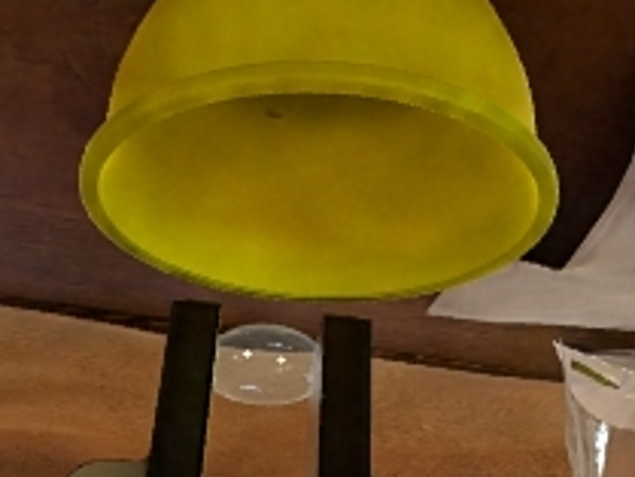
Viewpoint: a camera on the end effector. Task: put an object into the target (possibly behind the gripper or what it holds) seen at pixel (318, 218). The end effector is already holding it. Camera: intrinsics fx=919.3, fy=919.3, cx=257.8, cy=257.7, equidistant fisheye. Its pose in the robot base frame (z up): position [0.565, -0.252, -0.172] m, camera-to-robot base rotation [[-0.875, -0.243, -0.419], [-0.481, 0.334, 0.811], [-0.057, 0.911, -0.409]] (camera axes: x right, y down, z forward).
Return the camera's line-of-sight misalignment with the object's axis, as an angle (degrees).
61

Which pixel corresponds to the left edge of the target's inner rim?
(100, 209)

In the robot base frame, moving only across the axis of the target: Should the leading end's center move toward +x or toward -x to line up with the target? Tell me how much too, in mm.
11.3 mm +x

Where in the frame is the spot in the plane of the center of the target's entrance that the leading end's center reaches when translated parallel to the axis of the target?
(267, 313)

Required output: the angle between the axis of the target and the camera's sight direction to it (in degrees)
63

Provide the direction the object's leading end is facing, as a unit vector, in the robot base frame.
[-0.07, 0.15, -0.99]

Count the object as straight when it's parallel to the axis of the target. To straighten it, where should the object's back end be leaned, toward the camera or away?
It should be leaned away from the camera.

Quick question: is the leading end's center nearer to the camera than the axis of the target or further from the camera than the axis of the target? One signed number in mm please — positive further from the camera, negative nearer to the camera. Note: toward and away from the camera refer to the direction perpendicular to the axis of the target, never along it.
34.2

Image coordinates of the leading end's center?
(266, 336)

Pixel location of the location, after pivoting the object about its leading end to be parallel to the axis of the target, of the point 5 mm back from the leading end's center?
(264, 366)

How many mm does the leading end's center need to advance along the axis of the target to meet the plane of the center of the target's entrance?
3.9 mm

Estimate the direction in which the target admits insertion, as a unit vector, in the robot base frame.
[0.00, 0.00, -1.00]

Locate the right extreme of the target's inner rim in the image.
(532, 229)

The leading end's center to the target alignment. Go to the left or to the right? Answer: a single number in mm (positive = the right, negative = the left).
6.5

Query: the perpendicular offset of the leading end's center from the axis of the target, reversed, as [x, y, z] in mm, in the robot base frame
[11.3, -33.0, 0.0]

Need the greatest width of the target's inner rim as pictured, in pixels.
440

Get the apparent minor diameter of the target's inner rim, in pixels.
202
